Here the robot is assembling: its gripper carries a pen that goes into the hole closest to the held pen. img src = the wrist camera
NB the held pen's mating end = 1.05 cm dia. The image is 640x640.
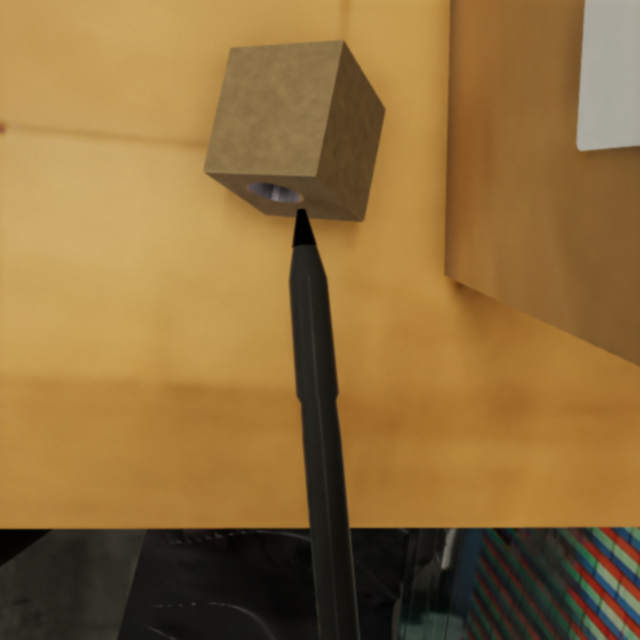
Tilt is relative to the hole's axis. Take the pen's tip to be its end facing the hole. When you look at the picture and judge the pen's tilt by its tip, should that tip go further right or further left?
The tip should go further right.
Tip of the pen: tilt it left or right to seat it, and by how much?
Right by 16°
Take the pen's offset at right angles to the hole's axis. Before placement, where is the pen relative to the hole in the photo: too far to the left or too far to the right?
It's too far to the right.
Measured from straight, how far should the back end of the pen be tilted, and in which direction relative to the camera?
2°, toward the camera
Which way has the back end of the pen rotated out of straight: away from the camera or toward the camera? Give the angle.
Away from the camera, 2°
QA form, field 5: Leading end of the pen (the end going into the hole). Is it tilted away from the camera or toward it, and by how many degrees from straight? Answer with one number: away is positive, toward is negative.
-2°
